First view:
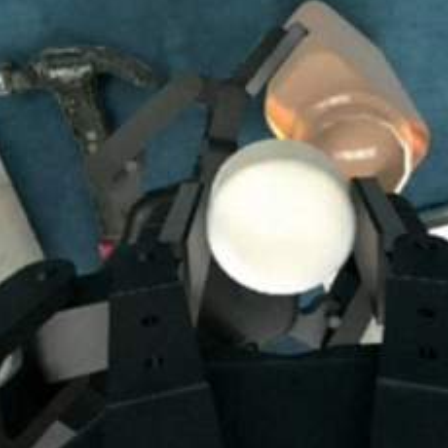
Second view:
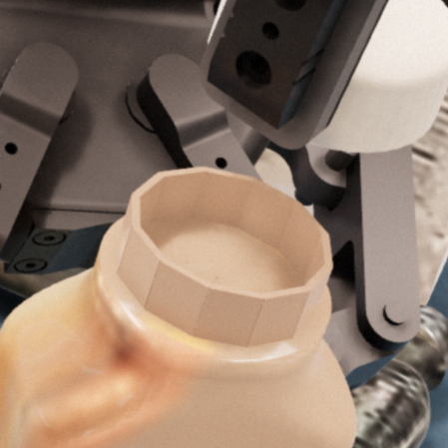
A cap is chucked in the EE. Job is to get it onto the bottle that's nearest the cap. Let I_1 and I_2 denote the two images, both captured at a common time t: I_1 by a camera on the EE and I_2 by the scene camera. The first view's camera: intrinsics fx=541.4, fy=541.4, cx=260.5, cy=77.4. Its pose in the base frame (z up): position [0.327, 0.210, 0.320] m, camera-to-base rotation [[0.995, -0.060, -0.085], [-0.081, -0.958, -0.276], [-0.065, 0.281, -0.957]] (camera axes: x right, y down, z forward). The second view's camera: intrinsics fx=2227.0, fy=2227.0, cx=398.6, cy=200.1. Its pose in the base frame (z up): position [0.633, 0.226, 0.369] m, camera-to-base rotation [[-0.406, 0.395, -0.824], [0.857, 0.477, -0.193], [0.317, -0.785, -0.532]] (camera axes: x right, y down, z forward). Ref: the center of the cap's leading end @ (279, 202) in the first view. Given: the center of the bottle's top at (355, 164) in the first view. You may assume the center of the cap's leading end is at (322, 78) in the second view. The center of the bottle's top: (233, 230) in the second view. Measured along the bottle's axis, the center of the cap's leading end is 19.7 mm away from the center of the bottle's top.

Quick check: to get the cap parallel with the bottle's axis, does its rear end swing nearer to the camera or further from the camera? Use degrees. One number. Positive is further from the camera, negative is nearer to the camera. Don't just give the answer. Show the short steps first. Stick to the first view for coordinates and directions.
Leading end at (279, 202)
10 mm back along its center line: (280, 220)
If it were straight, that would be at (278, 221)
The difference has a component of 0.3 px nearer to the camera
At about 3.23 px/mm, that's 0.3 / 3.23 = 0.1 mm
Its rear end leans asin(0.1 / 10) = 1° that way, so its leading end points further from the camera
So: 1

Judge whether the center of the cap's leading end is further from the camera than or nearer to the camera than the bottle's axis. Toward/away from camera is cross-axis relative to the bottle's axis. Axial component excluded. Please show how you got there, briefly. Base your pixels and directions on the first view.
The first view: leading end at (279, 202), bottle at (355, 164)
The second view: leading end at (322, 78), bottle at (233, 230)
Let g be the gap along the axis, d the offset away from the first view's camera, and s the offset to the right in the first view
s ≈ -24.1 mm
In the first view it looks 6.3 mm out along the axis: 0.44 g + 0.89 d + 0.14 s = 6.3
In the second view it looks 29.5 mm out along the axis: 0.83 g + 0.16 d - 0.54 s = 29.5
Solving: g = 19.6 mm, d = 1.2 mm
So: further

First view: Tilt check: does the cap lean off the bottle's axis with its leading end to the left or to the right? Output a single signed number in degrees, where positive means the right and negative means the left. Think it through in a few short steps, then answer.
Leading end at (279, 202)
10 mm back along its center line: (280, 220)
If it were straight, that would be at (278, 221)
The difference has a component of 2.0 px to the right
At about 3.62 px/mm, that's 2.0 / 3.62 = 0.6 mm
Its rear end leans asin(0.6 / 10) = 3° that way, so its leading end points to the left
So: -3
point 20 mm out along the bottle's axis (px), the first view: (362, 194)
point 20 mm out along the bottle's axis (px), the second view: (267, 133)
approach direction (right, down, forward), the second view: [-0.32, 0.78, 0.53]
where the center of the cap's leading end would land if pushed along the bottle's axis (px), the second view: (288, 169)
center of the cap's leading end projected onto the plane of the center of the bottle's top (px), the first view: (281, 172)
